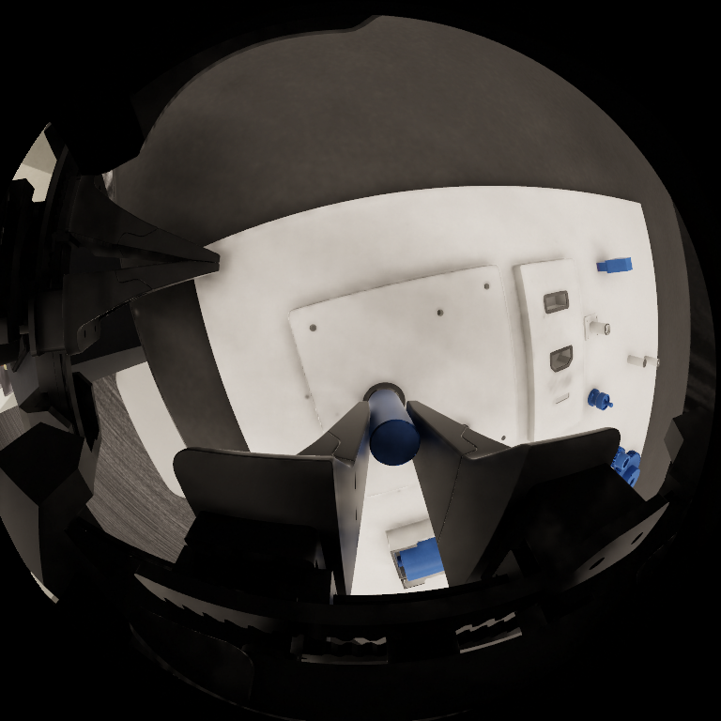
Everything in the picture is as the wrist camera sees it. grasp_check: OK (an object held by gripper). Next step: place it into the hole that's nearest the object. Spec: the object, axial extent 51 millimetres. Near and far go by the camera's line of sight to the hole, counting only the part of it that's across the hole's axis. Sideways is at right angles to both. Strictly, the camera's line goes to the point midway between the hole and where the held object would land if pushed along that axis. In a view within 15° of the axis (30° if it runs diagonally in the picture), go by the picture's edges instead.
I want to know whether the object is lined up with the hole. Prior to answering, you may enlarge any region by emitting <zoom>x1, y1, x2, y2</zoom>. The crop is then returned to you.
<zoom>340, 340, 460, 460</zoom>
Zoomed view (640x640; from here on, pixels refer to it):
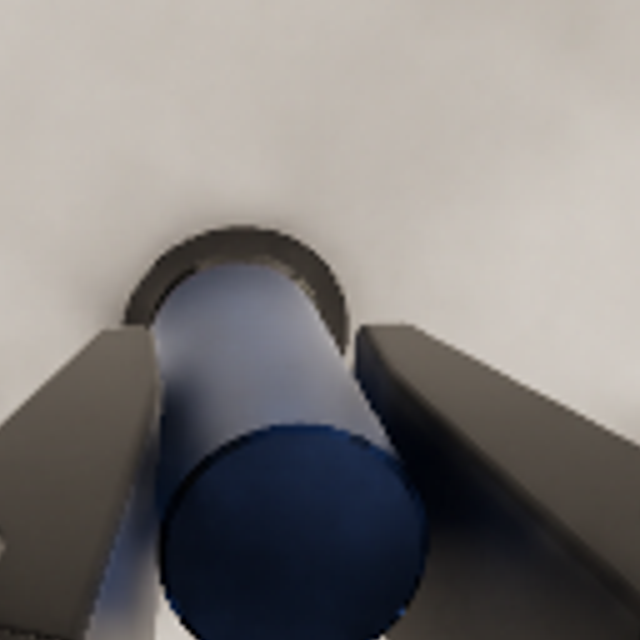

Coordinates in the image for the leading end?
(236, 346)

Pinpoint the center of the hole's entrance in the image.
(235, 338)

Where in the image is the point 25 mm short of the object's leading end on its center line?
(262, 430)

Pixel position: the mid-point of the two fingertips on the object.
(235, 392)

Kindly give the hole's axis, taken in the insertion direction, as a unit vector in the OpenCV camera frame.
[-0.08, -0.20, 0.98]

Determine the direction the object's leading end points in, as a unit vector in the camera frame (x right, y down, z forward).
[0.01, -0.09, 1.00]

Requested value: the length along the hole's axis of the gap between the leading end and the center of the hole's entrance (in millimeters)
2.2

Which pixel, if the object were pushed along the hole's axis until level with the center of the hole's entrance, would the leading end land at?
(232, 338)

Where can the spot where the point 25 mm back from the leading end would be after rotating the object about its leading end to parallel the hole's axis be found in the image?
(290, 461)

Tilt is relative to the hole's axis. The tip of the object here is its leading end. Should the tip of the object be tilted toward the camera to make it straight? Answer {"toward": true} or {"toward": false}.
{"toward": true}

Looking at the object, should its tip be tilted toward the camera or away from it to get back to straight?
toward

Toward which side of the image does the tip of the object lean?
Right

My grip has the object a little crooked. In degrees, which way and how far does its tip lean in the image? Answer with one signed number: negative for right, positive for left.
-2.2°

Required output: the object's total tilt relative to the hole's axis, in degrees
7.8
